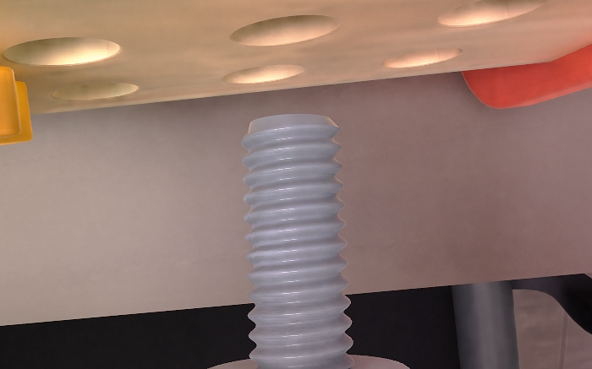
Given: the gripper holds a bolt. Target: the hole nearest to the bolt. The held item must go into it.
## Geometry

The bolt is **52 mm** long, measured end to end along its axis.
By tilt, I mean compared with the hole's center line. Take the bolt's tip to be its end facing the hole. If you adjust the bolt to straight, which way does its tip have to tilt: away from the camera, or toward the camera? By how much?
Toward the camera, 4 degrees

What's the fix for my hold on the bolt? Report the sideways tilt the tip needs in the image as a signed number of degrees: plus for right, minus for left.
-4°

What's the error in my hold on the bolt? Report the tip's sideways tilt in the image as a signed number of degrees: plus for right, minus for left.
4°
